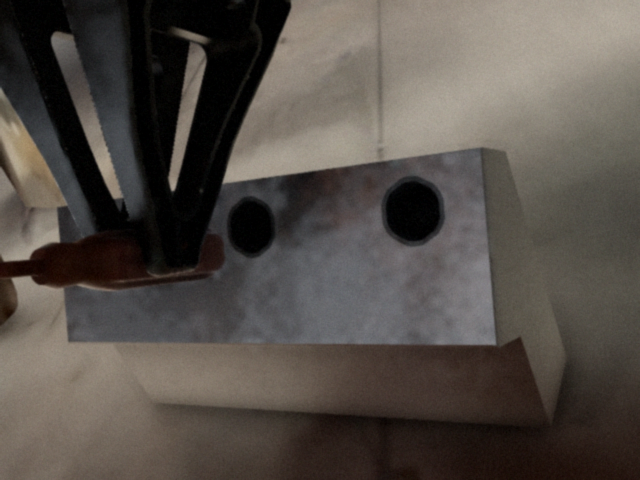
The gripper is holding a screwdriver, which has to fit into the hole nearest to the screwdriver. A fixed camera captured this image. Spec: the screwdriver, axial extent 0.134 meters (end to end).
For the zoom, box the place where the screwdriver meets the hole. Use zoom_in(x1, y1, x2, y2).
zoom_in(30, 100, 320, 390)
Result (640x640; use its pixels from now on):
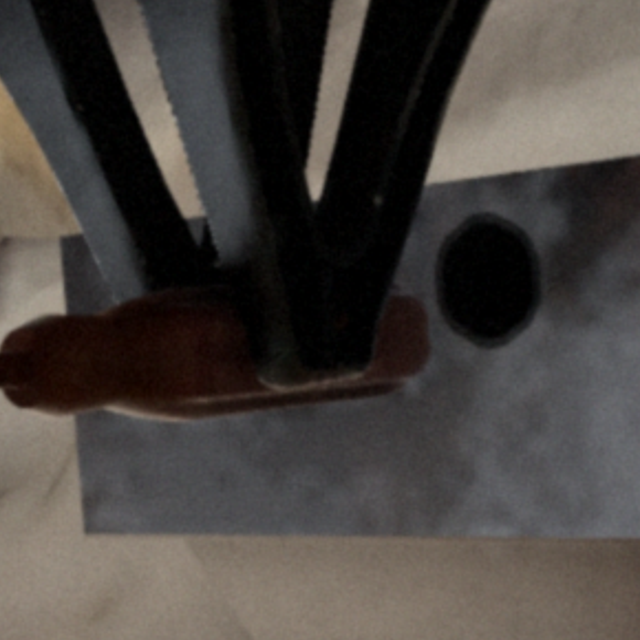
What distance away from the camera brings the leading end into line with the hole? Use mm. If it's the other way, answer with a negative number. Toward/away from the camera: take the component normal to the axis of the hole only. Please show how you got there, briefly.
Leading end at (397, 335), hole at (487, 280)
Gap along the axis ≈ 14.2 mm
Pushed straight in, it lands at (468, 328)
Its miss has a component of 22.3 px away from the camera
Scale that way ≈ 6.12 px/mm
Offset = 22.3 / 6.12 = 3.6 mm
So: -3.6
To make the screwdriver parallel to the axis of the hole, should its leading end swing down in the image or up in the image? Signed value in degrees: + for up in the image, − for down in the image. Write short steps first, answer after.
Leading end at (397, 335)
50 mm back along its center line: (66, 364)
If it were straight, that would be at (60, 365)
The difference has a component of 0.5 px up in the image
At about 10.3 px/mm, that's 0.5 / 10.3 = 0.0 mm
Its back end leans asin(0.0 / 50) = 0° that way
So: 0
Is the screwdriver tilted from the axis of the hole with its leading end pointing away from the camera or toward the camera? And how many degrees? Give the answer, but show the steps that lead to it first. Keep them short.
Leading end at (397, 335)
50 mm back along its center line: (66, 364)
If it were straight, that would be at (60, 365)
The difference has a component of 6.3 px toward the camera
At about 6.79 px/mm, that's 6.3 / 6.79 = 0.9 mm
Its back end leans asin(0.9 / 50) = 1° that way, so its leading end points away from the camera
So: away, 1°
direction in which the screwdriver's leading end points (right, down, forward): [0.51, -0.04, 0.86]
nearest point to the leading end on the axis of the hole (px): (416, 284)
